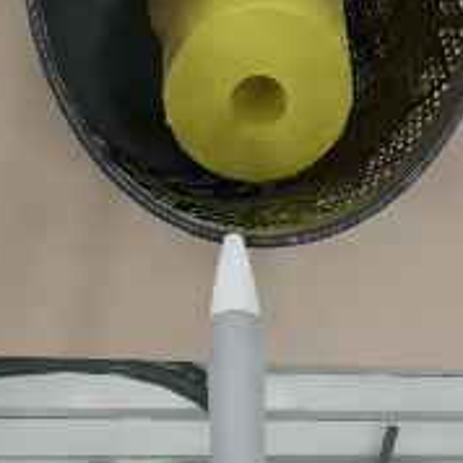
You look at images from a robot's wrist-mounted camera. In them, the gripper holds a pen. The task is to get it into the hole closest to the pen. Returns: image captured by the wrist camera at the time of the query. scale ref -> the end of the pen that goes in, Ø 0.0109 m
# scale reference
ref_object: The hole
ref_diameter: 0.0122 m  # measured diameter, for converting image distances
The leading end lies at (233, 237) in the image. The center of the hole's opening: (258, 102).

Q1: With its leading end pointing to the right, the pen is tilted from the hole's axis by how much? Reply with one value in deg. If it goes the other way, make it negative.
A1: 1
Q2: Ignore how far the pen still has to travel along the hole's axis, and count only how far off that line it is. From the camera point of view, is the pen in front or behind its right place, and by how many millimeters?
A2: In front, 3 mm
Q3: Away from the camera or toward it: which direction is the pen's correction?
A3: Away from the camera.
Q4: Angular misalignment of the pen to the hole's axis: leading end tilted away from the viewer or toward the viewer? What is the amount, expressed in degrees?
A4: 23° toward
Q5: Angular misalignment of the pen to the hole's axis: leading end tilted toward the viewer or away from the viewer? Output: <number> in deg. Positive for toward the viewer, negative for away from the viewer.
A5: 23
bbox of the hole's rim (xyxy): [229, 75, 287, 128]
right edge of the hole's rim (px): (287, 101)
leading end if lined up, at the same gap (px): (266, 246)
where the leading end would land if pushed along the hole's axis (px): (228, 92)
